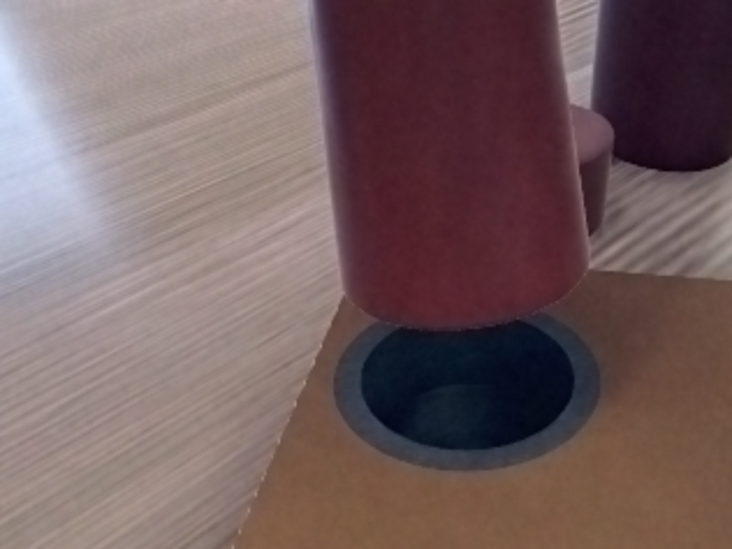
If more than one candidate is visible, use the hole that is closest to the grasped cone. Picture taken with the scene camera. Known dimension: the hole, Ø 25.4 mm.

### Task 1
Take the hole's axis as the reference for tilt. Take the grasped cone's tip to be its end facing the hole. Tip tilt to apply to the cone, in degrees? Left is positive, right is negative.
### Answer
+5°
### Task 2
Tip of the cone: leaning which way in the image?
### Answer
Right
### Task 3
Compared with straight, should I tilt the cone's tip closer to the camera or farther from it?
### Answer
Farther from the camera.
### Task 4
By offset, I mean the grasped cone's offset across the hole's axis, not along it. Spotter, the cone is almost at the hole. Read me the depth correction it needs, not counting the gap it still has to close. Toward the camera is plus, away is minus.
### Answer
-3.8 mm
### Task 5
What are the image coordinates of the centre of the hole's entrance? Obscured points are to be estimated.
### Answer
[468, 374]
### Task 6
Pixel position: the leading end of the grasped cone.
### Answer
[465, 265]
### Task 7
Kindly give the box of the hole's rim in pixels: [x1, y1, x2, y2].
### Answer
[360, 312, 574, 450]
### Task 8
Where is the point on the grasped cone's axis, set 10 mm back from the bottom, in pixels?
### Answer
[451, 153]
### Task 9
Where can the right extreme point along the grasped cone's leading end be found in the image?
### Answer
[589, 253]
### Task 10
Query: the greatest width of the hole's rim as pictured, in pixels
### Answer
214 px
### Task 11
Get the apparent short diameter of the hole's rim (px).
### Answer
138 px
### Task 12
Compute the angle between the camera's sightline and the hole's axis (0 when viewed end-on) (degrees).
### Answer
51°
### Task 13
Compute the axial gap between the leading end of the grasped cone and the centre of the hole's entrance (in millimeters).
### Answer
16.2 mm
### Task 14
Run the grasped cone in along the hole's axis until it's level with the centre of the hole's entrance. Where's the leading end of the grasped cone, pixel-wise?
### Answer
[471, 395]
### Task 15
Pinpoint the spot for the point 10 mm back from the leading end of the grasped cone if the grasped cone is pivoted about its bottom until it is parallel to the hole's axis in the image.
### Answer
[461, 157]
